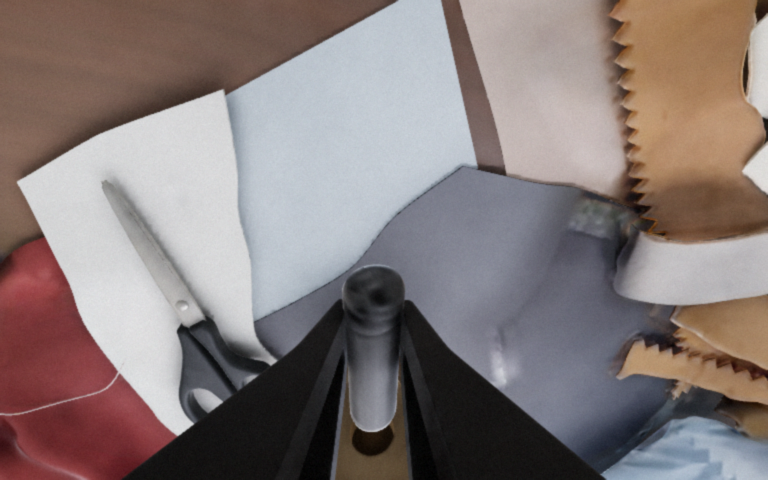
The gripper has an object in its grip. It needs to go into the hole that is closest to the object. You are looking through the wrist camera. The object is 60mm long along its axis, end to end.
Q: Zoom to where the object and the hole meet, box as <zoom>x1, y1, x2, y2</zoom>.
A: <zoom>270, 240, 510, 480</zoom>
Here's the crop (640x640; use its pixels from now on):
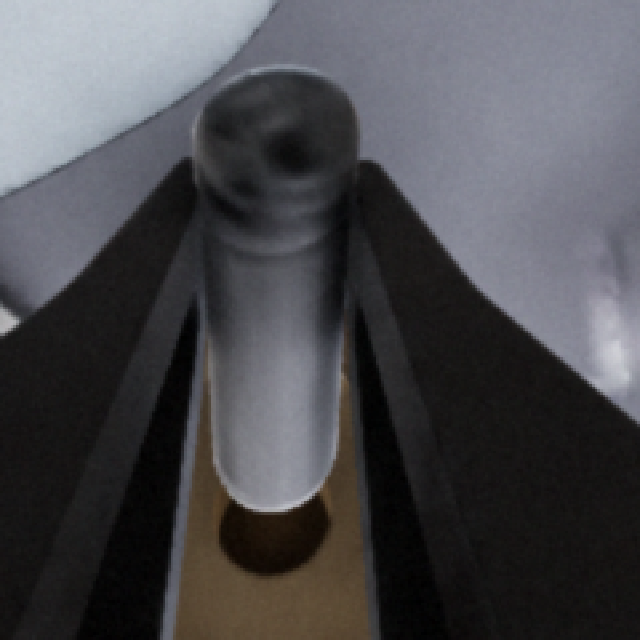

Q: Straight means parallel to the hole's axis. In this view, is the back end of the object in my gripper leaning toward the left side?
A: No

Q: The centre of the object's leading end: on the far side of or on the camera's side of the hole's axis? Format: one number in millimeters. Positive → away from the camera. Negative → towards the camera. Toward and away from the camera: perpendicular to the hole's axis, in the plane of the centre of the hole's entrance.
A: -3.8

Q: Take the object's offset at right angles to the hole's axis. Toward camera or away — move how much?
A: 3.8 mm away from the camera.

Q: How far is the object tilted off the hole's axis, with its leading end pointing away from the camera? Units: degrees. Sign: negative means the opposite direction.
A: -16

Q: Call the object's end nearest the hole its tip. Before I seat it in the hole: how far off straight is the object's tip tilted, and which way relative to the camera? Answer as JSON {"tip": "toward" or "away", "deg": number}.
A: {"tip": "toward", "deg": 16}

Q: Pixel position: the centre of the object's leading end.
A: (273, 466)

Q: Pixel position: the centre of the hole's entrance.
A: (272, 509)

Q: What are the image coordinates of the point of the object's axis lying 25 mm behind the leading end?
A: (272, 338)

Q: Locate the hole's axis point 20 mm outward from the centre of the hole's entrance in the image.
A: (267, 467)

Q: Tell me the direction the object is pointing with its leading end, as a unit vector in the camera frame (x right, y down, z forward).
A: [-0.01, 0.86, 0.51]

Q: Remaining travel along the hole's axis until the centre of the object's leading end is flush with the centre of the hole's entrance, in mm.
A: 32.0 mm

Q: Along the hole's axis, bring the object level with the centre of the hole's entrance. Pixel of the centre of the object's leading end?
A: (279, 534)

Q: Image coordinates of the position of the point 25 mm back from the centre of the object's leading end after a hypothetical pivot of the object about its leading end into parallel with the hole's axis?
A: (265, 393)
